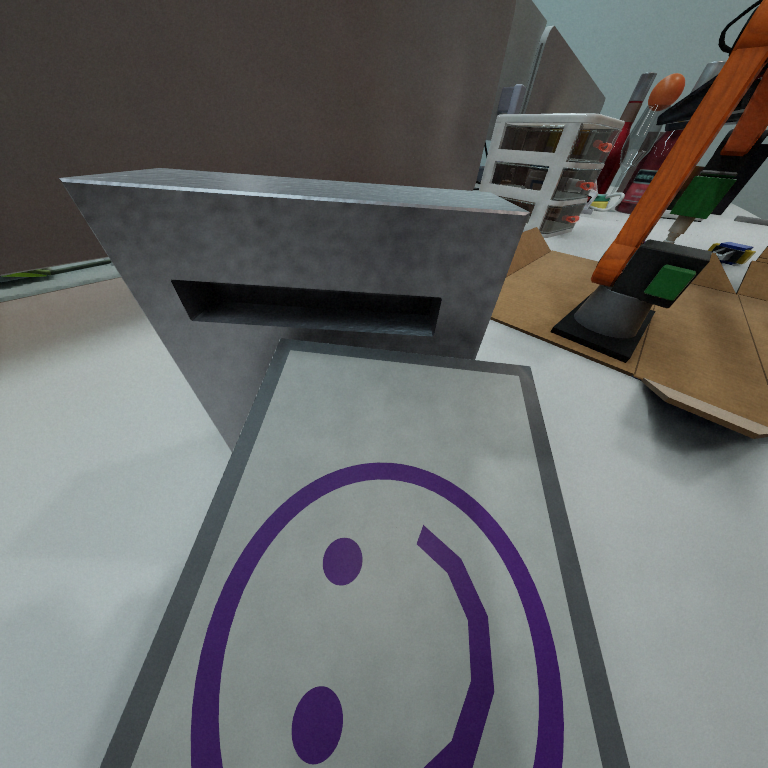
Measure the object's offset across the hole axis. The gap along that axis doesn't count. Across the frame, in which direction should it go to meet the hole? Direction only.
left

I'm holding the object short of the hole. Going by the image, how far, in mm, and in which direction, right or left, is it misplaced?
24.7 mm, right

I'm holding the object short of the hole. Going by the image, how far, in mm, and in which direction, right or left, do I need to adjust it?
24.7 mm, left

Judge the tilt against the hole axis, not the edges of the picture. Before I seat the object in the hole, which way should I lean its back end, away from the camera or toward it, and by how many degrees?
Toward the camera, by 15 degrees.

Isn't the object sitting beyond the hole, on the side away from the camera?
Yes
